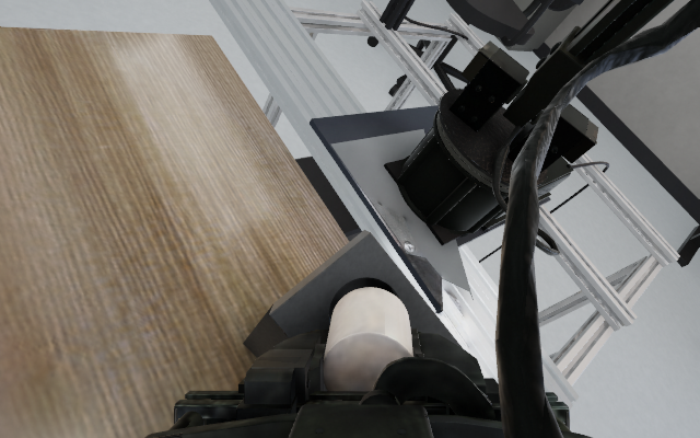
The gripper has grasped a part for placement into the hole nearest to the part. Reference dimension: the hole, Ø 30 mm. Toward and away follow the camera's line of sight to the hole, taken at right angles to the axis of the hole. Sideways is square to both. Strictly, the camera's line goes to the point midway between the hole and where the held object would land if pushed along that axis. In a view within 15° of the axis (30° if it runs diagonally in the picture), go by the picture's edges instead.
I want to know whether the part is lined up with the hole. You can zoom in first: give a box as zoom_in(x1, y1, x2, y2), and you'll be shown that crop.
zoom_in(270, 240, 450, 420)
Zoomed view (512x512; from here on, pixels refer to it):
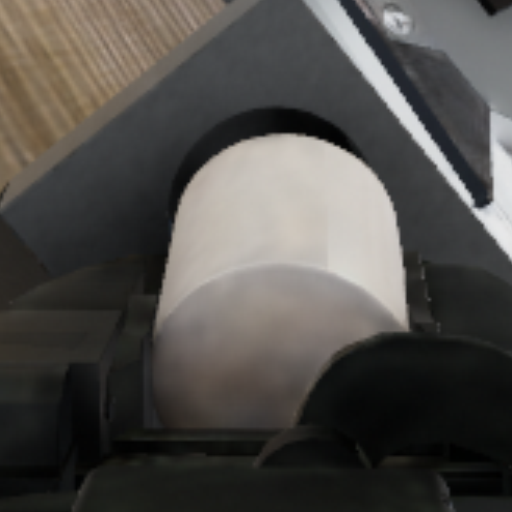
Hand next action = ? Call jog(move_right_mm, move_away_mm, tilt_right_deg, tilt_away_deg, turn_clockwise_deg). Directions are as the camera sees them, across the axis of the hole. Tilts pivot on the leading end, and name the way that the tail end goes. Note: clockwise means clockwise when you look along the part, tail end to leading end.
jog(-0.2, 0.6, 13, -11, 0)
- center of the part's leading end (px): (285, 232)
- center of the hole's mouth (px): (274, 211)
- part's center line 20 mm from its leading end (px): (283, 322)
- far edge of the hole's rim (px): (318, 305)
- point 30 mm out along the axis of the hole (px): (304, 276)
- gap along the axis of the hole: 13.3 mm
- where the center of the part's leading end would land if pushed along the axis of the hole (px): (273, 207)
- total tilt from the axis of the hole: 17 degrees
